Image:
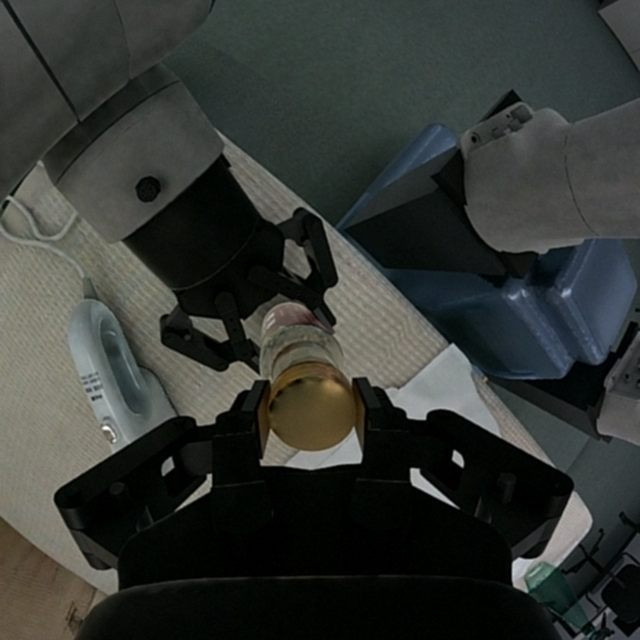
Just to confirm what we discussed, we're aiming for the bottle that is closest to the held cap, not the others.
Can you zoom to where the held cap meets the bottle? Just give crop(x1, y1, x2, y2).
crop(250, 300, 390, 440)
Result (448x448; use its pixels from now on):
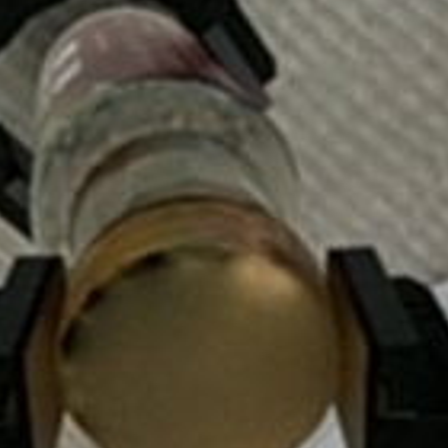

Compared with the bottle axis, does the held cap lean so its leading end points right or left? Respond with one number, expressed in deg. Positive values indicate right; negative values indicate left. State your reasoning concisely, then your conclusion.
Leading end at [197, 314]
10 mm back along its center line: [197, 347]
If it were straight, that would be at [207, 341]
The difference has a component of 11.4 px left
At about 6.85 px/mm, that's 11.4 / 6.85 = 1.7 mm
Its back end leans asin(1.7 / 10) = 10° that way, so its leading end points right
Final answer: +10

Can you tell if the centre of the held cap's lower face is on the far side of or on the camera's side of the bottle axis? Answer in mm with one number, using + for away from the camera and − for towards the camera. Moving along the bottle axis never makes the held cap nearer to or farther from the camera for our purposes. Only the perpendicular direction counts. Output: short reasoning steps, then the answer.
Leading end at [197, 314], bottle at [192, 281]
Gap along the axis ≈ 8.1 mm
Pushed straight on, it lands at [190, 295]
Its miss has a component of 11.8 px away from the camera
Scale that way ≈ 5.66 px/mm
Offset = 11.8 / 5.66 = 2.1 mm
Final answer: +2.1
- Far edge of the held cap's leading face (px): [237, 416]
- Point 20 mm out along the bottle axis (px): [212, 331]
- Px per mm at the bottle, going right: 6.2
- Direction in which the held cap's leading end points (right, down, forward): [-0.02, -0.26, 0.96]
